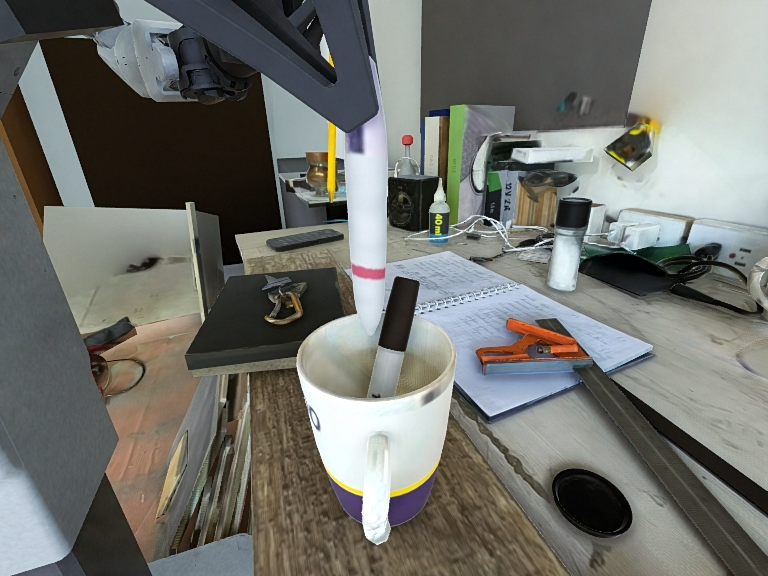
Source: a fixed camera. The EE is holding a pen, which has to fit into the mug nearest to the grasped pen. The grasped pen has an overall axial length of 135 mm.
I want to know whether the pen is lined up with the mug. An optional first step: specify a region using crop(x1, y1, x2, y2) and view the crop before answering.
crop(240, 220, 550, 530)
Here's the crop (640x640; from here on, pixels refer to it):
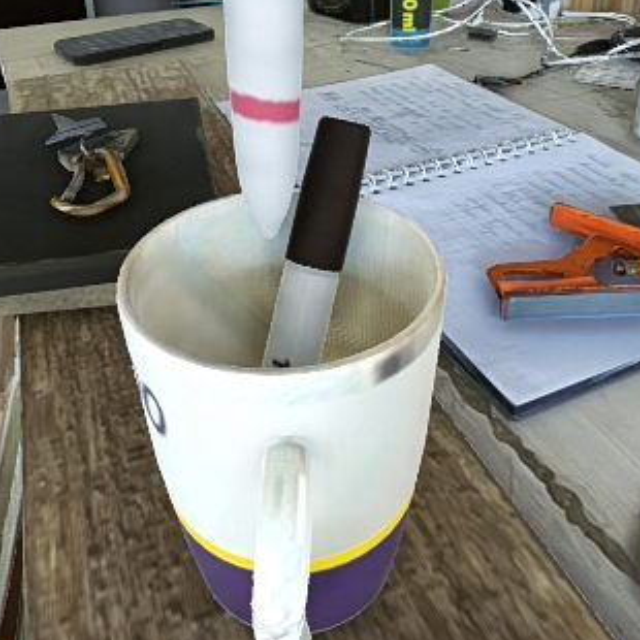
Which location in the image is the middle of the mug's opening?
[281, 266]
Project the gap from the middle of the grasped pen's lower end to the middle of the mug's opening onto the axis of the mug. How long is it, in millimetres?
1 mm
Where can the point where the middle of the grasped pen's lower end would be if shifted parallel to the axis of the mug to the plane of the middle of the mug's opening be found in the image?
[269, 242]
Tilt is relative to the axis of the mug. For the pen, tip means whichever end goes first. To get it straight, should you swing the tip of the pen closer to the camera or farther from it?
closer
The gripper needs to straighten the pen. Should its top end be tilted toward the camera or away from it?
away
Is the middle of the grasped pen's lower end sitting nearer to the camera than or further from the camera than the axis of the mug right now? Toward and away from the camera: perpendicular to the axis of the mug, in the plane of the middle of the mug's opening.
further
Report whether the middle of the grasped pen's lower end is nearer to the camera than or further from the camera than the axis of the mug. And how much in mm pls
further, 12 mm
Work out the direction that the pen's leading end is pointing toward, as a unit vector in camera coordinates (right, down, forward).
[-0.01, 0.77, 0.64]
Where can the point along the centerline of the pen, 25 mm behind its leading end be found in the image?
[267, 170]
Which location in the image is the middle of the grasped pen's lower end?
[269, 238]
